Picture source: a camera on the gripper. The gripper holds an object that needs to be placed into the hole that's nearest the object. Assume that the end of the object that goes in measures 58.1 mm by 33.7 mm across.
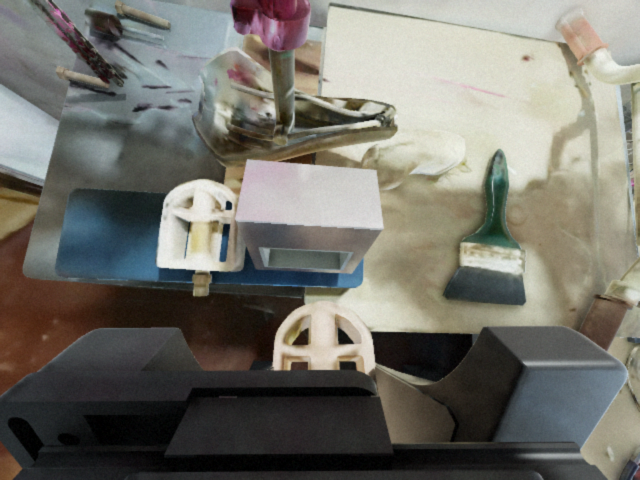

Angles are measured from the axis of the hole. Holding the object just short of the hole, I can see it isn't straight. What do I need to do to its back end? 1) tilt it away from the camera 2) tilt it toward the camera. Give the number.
1
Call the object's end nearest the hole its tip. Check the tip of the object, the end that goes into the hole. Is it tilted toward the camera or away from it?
Away from it
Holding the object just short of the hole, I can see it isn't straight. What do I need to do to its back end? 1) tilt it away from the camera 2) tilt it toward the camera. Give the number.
1
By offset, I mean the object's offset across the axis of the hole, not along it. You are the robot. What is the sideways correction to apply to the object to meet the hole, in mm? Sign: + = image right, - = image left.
-13.5 mm
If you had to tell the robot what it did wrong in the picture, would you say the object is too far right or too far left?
I'd say it's too far right.
